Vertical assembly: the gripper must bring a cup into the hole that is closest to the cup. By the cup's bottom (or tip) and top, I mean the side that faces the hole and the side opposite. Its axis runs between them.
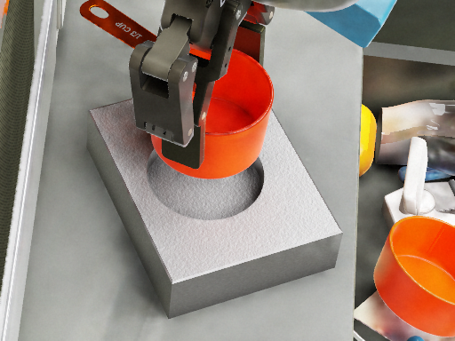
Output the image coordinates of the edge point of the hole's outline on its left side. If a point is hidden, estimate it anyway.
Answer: [146, 165]

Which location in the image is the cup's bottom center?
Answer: [206, 138]

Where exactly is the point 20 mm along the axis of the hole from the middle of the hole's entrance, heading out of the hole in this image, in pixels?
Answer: [208, 149]

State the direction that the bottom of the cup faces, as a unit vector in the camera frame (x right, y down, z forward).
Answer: [-0.08, 0.64, 0.76]

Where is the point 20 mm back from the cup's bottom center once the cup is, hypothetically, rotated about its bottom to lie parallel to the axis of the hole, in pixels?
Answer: [209, 113]

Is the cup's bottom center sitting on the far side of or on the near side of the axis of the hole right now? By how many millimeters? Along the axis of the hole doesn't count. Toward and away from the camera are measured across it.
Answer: 11.6 mm to the far side

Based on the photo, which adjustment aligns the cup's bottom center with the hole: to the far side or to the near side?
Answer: Near side

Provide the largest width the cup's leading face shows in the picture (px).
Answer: 111

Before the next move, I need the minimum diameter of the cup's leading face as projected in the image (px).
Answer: 83

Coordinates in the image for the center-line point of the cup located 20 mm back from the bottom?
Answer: [209, 113]

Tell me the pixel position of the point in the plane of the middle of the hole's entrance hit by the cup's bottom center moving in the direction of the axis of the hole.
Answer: [204, 156]

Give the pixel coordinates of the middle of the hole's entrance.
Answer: [205, 172]

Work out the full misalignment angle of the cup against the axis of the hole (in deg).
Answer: 1.1
